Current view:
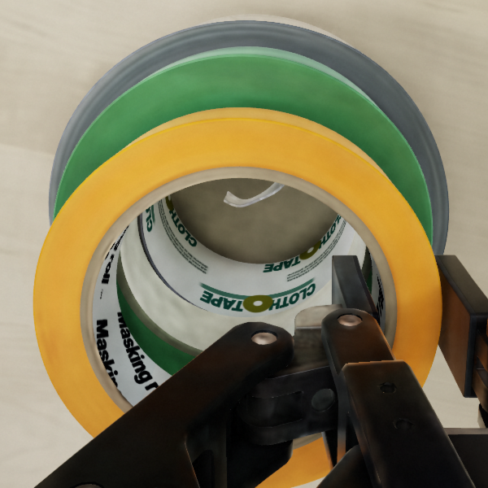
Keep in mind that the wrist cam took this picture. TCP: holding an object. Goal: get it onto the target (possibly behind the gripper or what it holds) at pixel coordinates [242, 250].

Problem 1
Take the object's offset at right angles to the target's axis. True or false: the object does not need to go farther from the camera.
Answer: True
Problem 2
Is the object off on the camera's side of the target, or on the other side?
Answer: the other side
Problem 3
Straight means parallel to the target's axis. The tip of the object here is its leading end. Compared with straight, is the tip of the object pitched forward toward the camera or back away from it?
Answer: The tip is pitched back away from the camera.
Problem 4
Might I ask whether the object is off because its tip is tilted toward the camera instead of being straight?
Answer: No
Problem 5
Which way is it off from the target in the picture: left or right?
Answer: Right
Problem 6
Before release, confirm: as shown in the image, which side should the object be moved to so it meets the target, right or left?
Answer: Left
